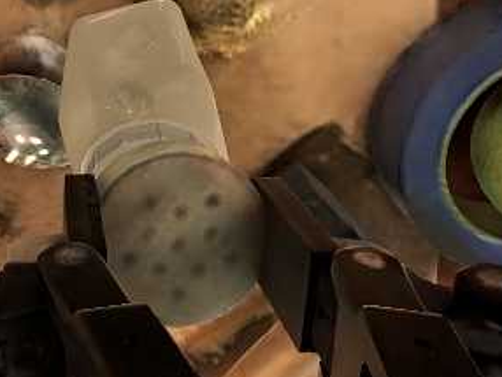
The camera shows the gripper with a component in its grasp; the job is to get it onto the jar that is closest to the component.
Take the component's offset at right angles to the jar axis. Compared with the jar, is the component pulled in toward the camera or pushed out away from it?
Pushed out

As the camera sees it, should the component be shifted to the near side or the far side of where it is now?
the near side

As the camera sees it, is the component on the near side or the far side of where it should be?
the far side

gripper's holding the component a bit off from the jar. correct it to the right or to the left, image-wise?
to the left

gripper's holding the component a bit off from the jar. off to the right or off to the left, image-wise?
to the right

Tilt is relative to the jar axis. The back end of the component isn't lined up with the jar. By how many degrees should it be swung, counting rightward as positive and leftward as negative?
-8°

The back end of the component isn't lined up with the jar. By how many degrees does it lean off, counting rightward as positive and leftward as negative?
+8°

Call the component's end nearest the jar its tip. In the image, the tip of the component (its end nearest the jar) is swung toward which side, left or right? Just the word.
left

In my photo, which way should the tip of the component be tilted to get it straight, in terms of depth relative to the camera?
Toward the camera

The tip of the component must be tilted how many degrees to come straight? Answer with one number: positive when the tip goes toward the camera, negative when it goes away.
+15°
